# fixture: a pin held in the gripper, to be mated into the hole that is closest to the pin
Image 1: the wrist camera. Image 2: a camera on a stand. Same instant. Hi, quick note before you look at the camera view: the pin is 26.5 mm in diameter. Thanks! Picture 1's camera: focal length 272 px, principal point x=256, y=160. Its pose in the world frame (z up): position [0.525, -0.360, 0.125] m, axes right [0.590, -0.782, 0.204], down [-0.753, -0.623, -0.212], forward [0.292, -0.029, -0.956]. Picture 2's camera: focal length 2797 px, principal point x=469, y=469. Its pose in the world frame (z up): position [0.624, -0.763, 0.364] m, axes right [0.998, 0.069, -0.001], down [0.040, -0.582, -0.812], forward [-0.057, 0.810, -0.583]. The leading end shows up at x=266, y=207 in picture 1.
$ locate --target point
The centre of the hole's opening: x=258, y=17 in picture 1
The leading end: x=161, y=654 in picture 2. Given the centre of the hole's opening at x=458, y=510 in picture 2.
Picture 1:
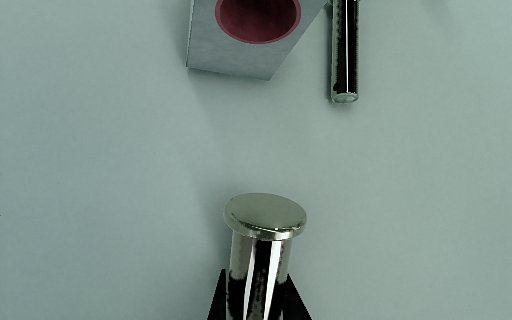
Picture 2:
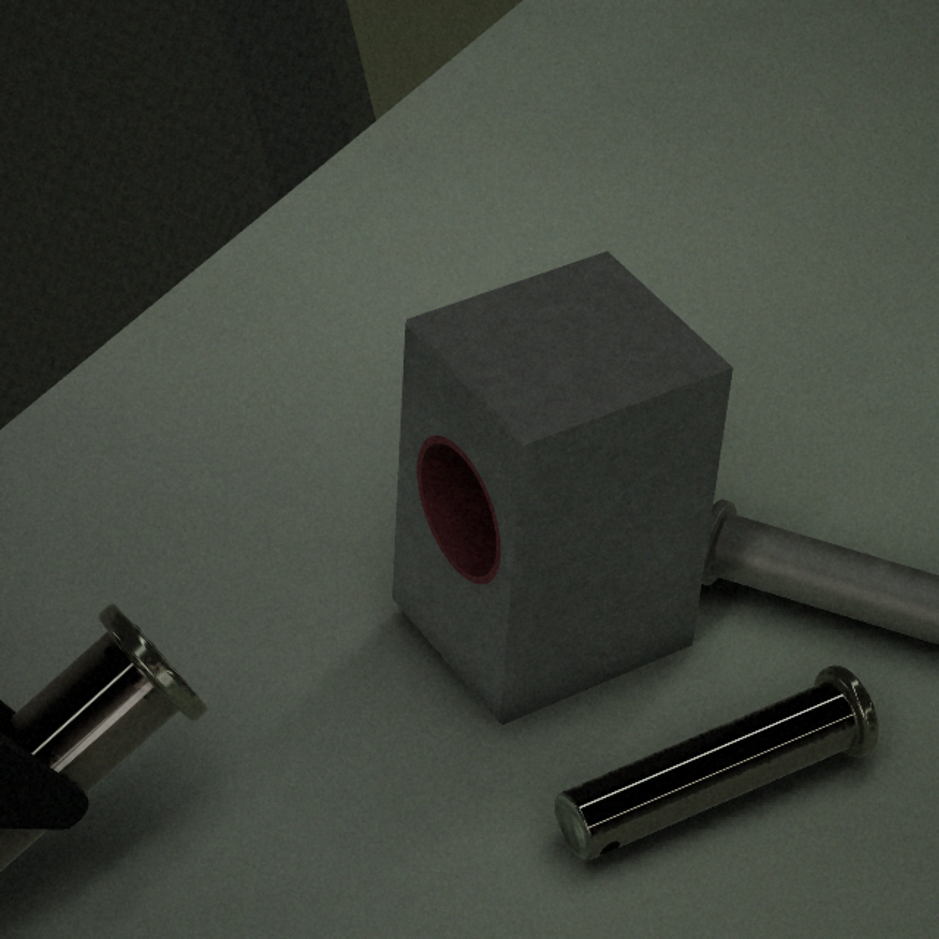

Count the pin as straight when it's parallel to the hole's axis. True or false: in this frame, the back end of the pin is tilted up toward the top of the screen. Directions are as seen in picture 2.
False
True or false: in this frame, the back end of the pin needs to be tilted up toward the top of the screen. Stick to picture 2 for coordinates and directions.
True
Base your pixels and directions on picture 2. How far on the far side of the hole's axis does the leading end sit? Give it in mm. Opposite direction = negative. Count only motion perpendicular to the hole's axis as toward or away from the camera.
-0.5
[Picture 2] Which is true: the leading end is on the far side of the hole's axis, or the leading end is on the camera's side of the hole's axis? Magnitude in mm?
0.5 mm to the camera's side
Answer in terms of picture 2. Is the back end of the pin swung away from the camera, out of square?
Yes
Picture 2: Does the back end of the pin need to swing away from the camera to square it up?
No
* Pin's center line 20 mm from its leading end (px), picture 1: x=259, y=261
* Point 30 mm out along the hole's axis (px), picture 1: x=257, y=95
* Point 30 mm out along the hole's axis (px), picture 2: x=322, y=561
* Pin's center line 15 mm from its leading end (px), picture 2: x=99, y=710
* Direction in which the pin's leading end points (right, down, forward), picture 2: [0.74, -0.66, 0.11]
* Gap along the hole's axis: 66.3 mm
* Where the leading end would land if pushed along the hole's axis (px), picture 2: x=469, y=536
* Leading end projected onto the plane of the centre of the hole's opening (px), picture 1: x=266, y=26
